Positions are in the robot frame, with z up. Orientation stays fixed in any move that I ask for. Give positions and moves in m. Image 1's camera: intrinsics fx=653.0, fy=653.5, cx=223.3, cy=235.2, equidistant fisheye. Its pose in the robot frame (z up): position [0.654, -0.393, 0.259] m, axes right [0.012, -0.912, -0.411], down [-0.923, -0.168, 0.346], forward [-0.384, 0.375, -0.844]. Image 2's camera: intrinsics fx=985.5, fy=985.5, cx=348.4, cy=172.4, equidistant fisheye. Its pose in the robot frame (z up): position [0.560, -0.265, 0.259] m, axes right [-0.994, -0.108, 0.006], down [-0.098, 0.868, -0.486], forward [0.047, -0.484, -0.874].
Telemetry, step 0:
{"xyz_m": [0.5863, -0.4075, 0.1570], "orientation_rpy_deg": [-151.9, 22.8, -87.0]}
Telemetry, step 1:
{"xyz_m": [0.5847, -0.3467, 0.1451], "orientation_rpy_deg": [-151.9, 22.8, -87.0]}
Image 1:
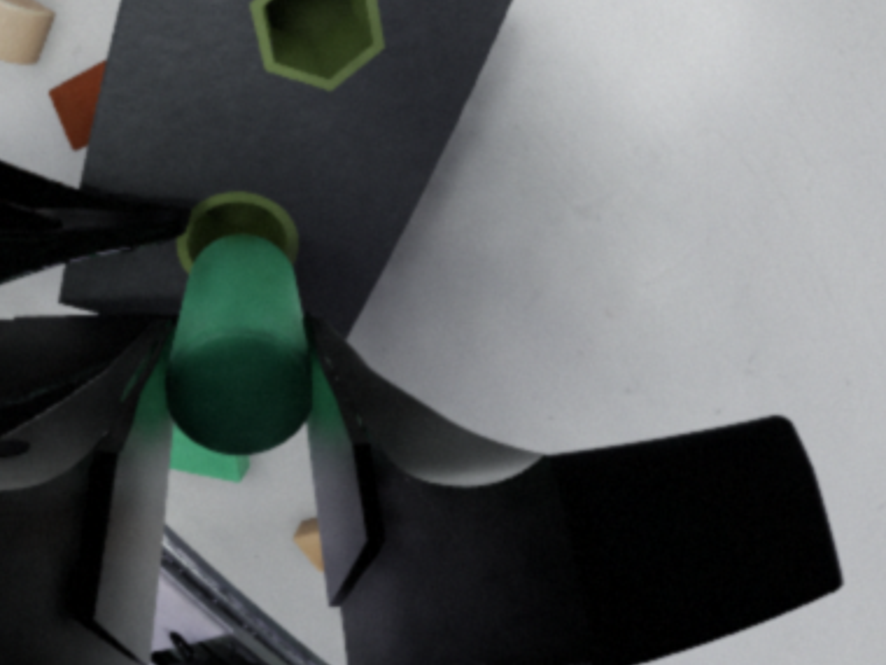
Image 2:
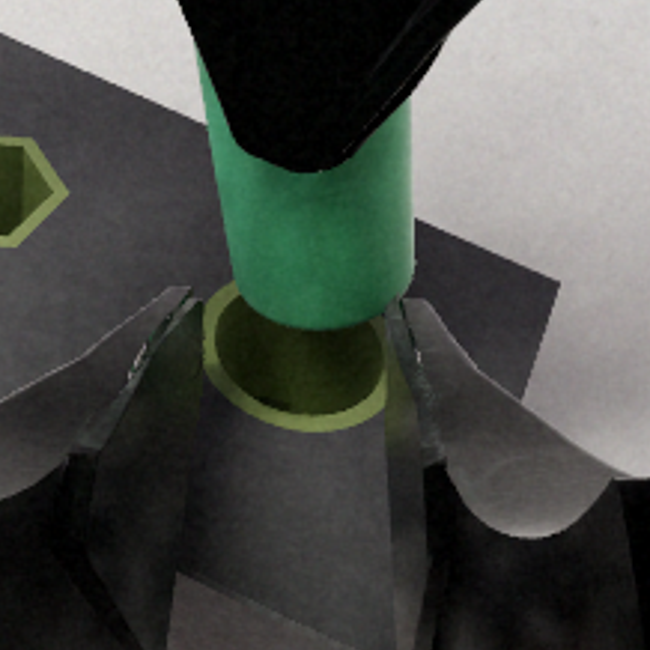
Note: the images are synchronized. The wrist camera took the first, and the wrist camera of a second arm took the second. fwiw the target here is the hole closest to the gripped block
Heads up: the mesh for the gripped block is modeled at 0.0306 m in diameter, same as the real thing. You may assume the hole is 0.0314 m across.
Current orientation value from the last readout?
[-151.9, 22.8, -87.0]

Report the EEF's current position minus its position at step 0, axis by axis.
[-0.0016, 0.0608, -0.0119]

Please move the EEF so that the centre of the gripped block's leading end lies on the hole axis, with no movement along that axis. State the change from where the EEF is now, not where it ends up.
[0.0003, 0.0014, 0.0006]

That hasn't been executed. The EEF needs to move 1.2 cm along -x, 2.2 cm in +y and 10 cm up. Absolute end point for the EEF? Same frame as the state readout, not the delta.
[0.5727, -0.3247, 0.2451]
